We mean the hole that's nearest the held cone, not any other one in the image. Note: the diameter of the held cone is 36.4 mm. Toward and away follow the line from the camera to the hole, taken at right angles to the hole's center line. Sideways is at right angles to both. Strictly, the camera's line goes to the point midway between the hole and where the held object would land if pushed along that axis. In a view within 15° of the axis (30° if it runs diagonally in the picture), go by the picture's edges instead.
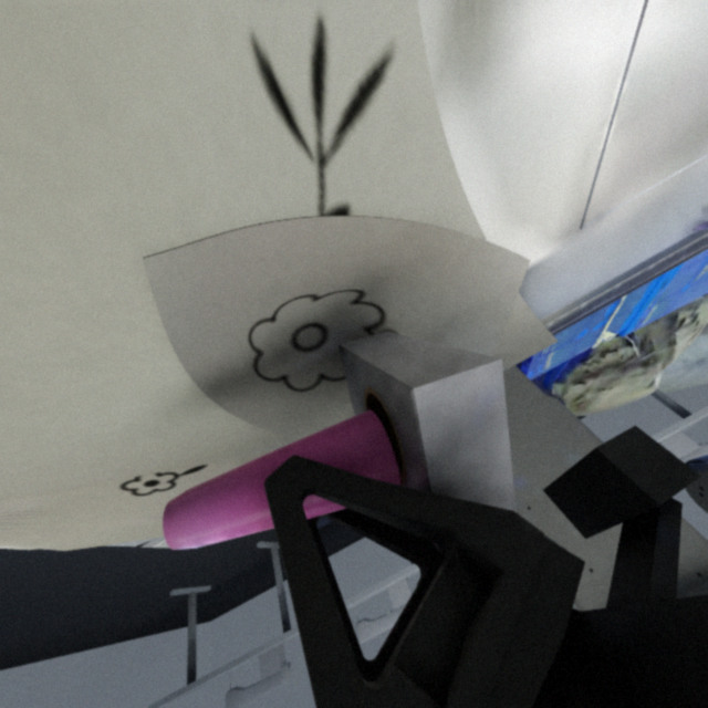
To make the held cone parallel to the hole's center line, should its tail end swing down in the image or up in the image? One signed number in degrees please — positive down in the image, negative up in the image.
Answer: 1
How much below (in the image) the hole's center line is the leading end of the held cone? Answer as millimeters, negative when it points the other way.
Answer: 6.4
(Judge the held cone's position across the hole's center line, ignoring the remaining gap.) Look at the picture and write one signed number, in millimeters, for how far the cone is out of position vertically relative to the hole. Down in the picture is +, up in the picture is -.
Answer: +6.4 mm
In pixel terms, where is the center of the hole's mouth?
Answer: (382, 433)
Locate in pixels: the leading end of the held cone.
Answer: (381, 450)
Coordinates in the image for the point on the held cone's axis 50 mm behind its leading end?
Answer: (267, 490)
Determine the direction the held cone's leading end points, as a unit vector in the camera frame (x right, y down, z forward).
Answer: [0.94, -0.25, 0.23]
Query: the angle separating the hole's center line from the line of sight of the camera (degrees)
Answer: 76 deg
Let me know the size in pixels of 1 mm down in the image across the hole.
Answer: 2.3
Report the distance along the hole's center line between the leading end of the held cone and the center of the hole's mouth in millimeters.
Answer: 2.9 mm
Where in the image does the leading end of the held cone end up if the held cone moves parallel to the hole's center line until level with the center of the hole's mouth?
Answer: (387, 447)
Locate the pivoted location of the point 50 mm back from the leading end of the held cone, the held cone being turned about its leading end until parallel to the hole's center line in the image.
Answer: (268, 493)
